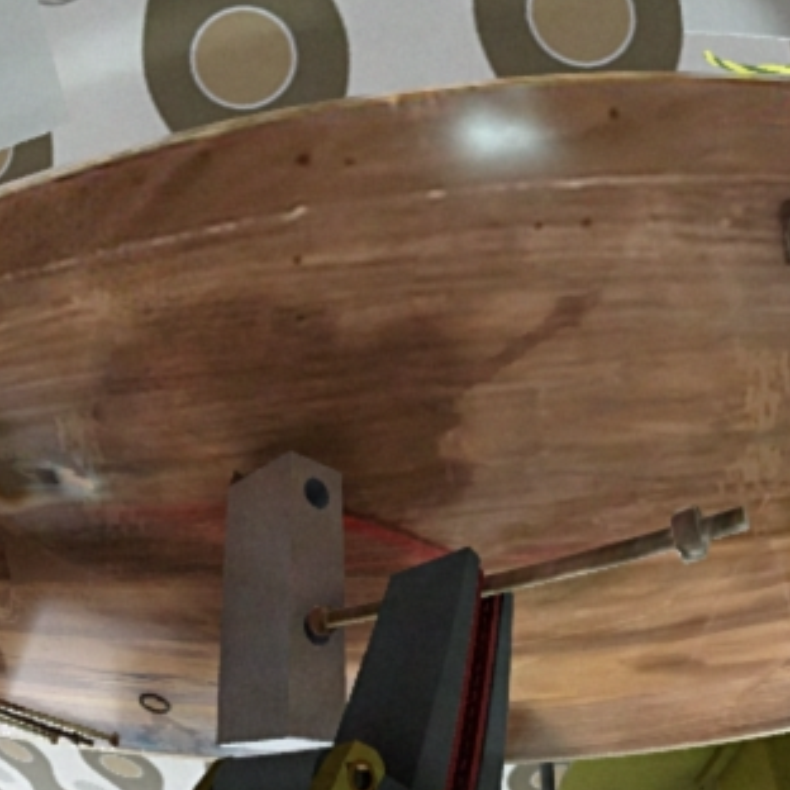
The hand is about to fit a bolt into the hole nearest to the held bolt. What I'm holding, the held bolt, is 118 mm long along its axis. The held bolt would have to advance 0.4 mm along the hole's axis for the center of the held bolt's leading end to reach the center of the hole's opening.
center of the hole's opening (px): [317, 628]
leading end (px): [316, 621]
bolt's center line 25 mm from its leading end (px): [382, 608]
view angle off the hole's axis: 44°
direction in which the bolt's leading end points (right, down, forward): [-0.66, 0.29, 0.70]
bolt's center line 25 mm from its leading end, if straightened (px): [381, 601]
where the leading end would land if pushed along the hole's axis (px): [315, 621]

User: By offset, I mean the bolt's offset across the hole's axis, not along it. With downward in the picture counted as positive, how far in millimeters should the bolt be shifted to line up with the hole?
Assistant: +1.9 mm

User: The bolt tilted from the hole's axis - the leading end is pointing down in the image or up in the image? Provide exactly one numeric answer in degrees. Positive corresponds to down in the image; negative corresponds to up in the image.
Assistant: -4
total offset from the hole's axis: 1.9 mm
